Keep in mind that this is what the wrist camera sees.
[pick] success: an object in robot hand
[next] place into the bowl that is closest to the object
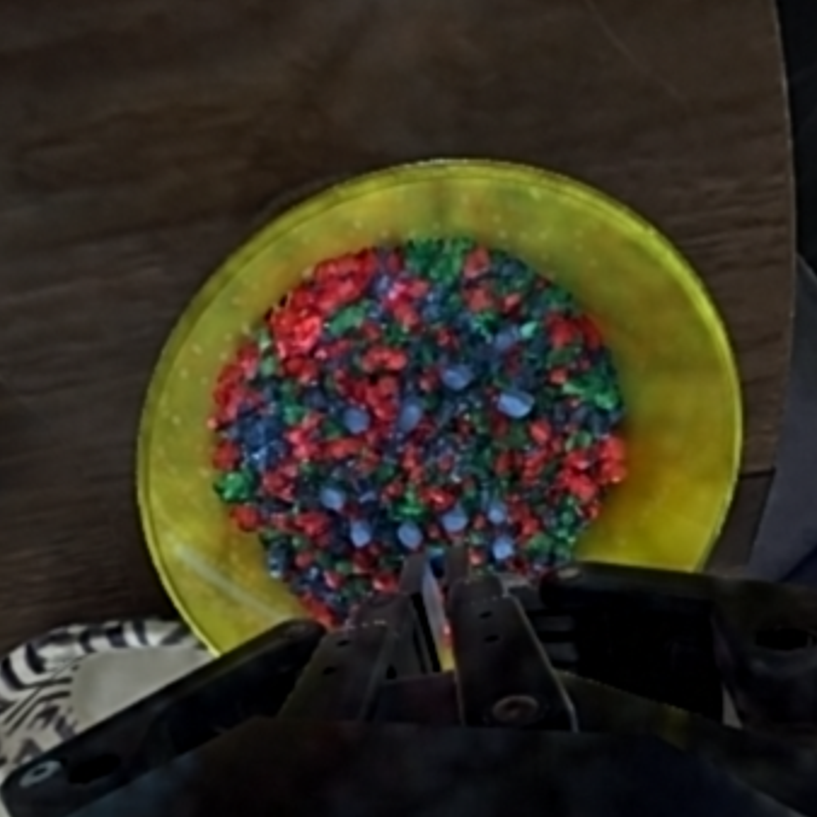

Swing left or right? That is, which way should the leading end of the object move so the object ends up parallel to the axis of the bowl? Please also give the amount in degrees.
Hard to tell from this view: probably between 14.0° left and 21.0° right. I'd look again from closer, or from another side.
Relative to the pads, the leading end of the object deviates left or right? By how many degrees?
Unclear from this view: probably between 11.0° left and 23.0° right. I'd look again from closer, or from another side.
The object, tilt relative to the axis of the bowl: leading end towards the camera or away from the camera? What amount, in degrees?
Can't tell exactly from this view: somewhere between 17.0° towards and 19.0° away. I'd look again from closer, or from another side.
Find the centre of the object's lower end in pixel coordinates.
(439, 559)
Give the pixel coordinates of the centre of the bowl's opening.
(455, 531)
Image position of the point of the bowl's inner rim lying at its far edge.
(514, 711)
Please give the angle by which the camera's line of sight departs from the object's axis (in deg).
40.0
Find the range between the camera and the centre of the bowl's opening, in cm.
16.6 cm
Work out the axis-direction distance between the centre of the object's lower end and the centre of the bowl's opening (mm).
8.7
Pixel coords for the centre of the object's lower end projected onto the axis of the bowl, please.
(461, 546)
